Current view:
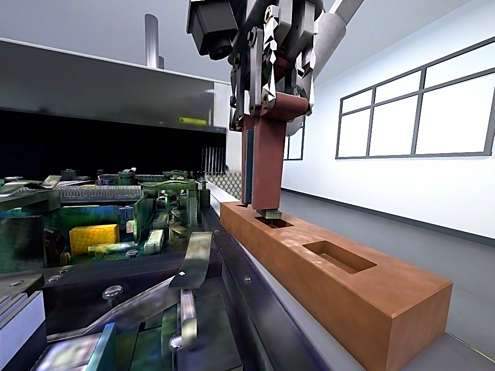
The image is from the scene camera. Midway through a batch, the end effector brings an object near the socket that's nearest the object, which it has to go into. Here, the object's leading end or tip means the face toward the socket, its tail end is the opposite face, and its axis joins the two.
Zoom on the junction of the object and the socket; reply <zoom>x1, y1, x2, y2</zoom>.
<zoom>230, 180, 330, 280</zoom>
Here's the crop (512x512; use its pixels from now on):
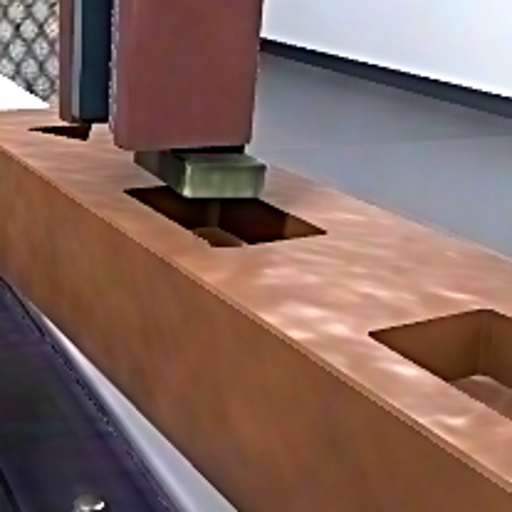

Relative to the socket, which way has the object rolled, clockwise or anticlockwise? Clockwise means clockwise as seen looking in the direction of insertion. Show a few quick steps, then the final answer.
Across its leading end, its midline runs from (156, 177) to (232, 178)
Matched to the socket, that would run from (159, 179) to (229, 177)
So it's rolled about 9° clockwise
Answer: clockwise

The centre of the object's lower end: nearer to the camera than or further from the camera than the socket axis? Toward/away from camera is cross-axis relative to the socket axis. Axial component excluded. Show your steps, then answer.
Leading end at (195, 178), socket at (219, 210)
Gap along the axis ≈ 3.4 mm
Pushed straight in, it lands at (194, 199)
Its miss has a component of 9.3 px further from the camera
Scale that way ≈ 1.89 px/mm
Offset = 9.3 / 1.89 = 4.9 mm
Answer: further

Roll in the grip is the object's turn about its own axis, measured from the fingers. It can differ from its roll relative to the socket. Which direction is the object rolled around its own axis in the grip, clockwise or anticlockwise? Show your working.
Across its leading end, its midline runs from (156, 177) to (232, 178)
Square in the fingers, that would run from (158, 178) to (230, 177)
So it's rolled about 6° clockwise
Answer: clockwise

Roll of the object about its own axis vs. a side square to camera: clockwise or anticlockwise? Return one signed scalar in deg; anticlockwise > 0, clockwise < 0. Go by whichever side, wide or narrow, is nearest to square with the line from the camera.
24

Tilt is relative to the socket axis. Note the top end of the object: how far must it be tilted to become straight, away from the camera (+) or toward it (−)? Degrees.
-3°

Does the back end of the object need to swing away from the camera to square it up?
No

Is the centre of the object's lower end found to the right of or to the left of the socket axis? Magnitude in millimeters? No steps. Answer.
left, 3.9 mm

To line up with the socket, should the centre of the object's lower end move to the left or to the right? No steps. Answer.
right

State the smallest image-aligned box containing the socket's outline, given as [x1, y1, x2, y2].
[120, 179, 332, 249]

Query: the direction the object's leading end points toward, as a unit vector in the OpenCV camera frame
[-0.08, 0.99, 0.06]

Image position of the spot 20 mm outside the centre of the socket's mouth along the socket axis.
(225, 80)

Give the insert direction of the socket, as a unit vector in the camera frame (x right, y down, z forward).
[-0.03, 0.99, 0.11]
